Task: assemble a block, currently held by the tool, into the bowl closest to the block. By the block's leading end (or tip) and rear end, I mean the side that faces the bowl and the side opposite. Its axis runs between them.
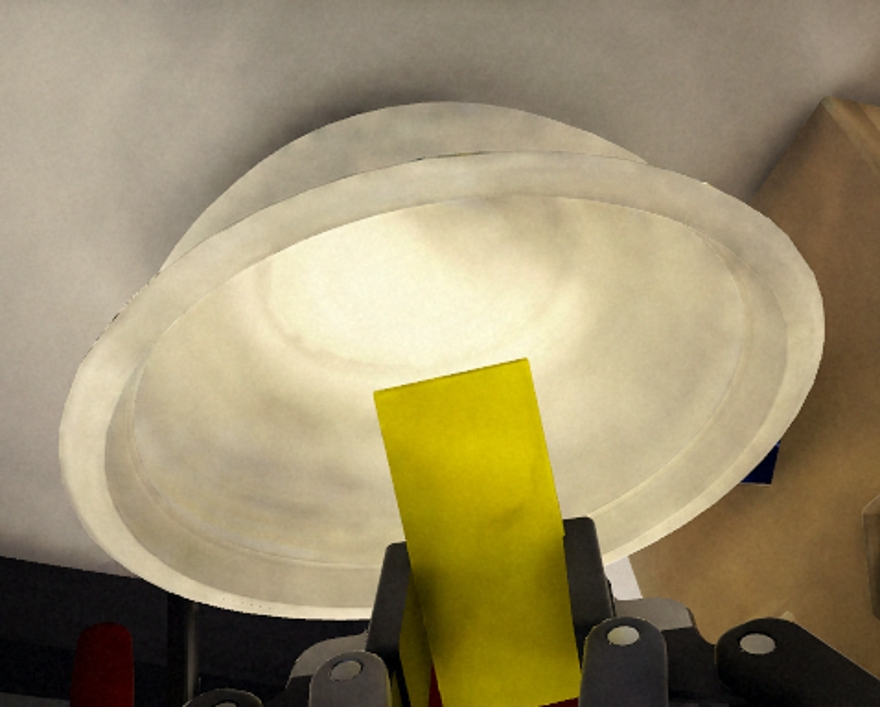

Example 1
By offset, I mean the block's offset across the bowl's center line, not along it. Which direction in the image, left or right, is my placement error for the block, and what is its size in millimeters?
Right, 1.2 mm
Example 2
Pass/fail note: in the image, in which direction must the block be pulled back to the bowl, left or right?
Left
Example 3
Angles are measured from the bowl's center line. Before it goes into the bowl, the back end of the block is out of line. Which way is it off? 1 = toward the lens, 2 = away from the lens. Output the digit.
1
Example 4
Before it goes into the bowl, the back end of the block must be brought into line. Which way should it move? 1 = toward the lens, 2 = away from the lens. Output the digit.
2
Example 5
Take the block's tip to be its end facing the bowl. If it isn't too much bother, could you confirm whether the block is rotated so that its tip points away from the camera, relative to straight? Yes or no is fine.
Yes
